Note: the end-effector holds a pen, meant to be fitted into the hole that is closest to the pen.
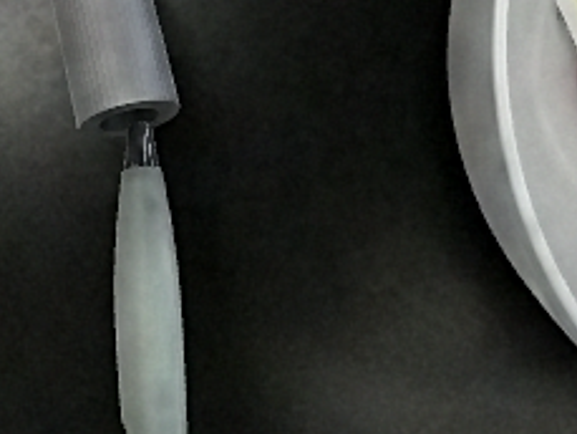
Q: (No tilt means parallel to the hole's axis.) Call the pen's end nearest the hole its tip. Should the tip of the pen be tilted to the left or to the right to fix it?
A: The tip should be tilted to the left.
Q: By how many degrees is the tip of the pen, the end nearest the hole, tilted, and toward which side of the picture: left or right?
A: 10° to the right
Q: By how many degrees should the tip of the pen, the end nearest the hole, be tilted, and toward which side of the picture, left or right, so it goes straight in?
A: 10° to the left
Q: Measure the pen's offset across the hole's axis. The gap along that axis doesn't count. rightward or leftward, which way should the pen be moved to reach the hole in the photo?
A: leftward
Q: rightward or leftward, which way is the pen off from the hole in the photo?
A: rightward
